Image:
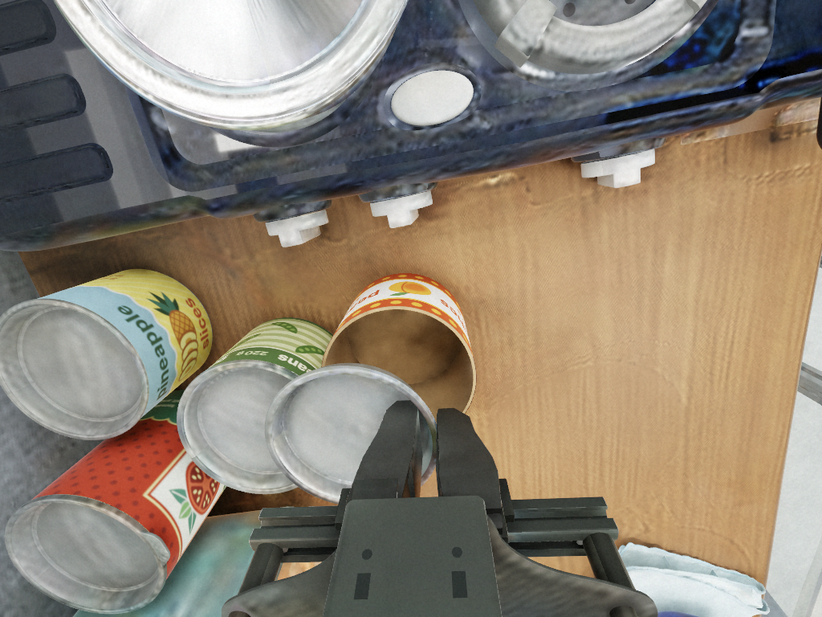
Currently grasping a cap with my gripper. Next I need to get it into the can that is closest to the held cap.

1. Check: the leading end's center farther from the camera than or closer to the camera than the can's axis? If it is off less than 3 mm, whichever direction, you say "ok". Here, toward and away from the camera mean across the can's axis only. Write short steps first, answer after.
Leading end at (356, 427), can at (398, 379)
Gap along the axis ≈ 14.9 mm
Pushed straight in, it lands at (362, 406)
Its miss has a component of 34.1 px farther from the camera
Scale that way ≈ 2.04 px/mm
Offset = 34.1 / 2.04 = 16.7 mm
Final answer: farther
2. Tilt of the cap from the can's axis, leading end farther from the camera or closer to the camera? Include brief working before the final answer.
Leading end at (356, 427)
10 mm back along its center line: (351, 445)
If it were straight, that would be at (351, 443)
The difference has a component of 1.8 px farther from the camera
At about 2.2 px/mm, that's 1.8 / 2.2 = 0.8 mm
Its back end leans asin(0.8 / 10) = 5° that way, so its leading end points closer to the camera
Final answer: closer
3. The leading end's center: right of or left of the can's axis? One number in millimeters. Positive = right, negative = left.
-12.7
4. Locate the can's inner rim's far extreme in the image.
(384, 440)
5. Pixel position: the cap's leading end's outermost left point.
(281, 411)
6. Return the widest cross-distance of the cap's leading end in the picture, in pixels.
152 px
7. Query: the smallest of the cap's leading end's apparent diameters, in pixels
118 px
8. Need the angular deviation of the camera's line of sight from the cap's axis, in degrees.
42°
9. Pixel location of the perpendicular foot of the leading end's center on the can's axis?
(395, 398)
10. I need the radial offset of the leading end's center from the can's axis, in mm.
21.0 mm
